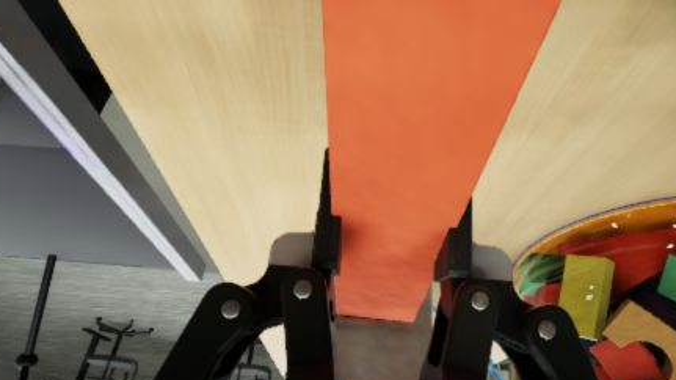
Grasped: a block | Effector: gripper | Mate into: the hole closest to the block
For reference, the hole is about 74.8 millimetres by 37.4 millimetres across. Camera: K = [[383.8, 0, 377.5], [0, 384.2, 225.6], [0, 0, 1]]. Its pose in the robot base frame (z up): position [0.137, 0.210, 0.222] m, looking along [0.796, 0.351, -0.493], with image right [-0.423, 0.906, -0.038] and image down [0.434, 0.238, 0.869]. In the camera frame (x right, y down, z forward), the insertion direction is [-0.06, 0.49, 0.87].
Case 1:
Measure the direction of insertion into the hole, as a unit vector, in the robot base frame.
[0.93, 0.36, 0.00]
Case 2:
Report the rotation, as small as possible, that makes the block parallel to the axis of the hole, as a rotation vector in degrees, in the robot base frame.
[-1, 3, 1]
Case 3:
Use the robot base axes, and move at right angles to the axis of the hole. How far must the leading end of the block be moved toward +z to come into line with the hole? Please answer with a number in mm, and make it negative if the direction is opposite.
-6
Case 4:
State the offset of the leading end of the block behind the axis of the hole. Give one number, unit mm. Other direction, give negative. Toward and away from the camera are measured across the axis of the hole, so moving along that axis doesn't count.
-6
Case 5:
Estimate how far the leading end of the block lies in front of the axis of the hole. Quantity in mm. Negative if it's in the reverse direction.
6
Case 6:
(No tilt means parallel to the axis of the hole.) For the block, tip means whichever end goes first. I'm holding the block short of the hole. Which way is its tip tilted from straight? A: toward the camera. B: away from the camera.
A
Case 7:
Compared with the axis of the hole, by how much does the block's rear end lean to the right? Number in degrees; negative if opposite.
0
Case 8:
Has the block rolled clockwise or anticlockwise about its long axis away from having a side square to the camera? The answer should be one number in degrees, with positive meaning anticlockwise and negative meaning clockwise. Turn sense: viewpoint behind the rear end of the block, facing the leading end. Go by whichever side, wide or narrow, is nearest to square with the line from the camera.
4
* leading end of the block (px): [381, 249]
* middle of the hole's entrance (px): [380, 254]
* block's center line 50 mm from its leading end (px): [391, 190]
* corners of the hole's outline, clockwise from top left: [353, 197], [413, 202], [411, 322], [339, 316]
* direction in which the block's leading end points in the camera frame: [-0.08, 0.54, 0.84]
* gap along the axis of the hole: 19 mm
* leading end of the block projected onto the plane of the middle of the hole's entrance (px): [378, 264]
